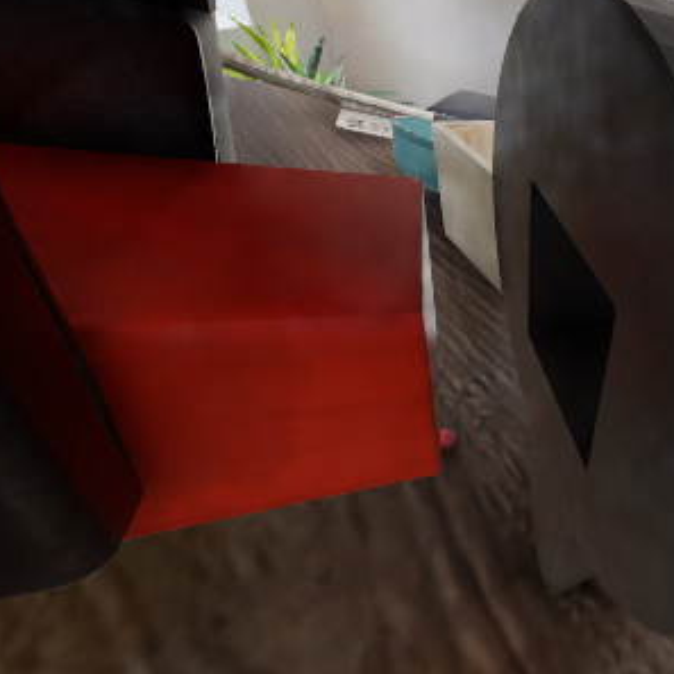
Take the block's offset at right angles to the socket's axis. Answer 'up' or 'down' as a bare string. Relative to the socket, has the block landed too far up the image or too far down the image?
up
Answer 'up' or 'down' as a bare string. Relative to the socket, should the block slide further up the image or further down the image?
down
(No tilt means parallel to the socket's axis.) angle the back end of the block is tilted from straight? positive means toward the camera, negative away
-3.7°
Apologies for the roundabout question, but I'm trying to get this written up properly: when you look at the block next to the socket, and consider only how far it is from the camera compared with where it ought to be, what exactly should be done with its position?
Move it farther from the camera
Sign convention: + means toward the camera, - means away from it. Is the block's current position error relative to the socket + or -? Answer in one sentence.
The error is +.
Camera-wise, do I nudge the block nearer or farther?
farther
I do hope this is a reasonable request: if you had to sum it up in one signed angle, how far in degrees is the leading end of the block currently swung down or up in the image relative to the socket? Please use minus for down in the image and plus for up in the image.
-6.1°
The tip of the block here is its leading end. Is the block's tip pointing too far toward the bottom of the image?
Yes
